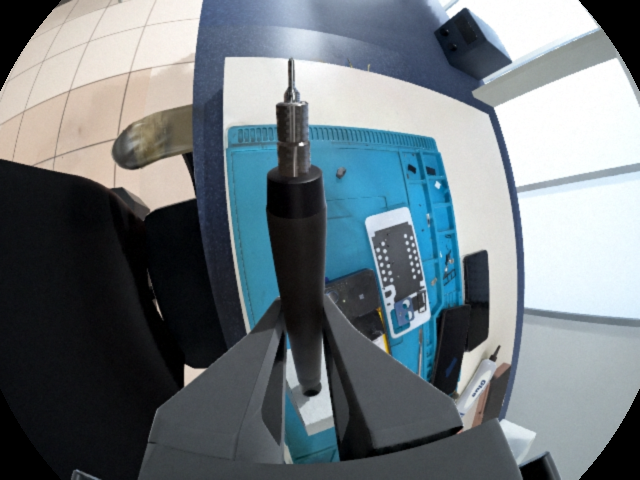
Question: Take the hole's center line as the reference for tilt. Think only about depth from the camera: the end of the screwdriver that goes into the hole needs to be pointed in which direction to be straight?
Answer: Toward the camera

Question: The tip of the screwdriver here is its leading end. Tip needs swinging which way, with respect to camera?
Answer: Toward the camera.
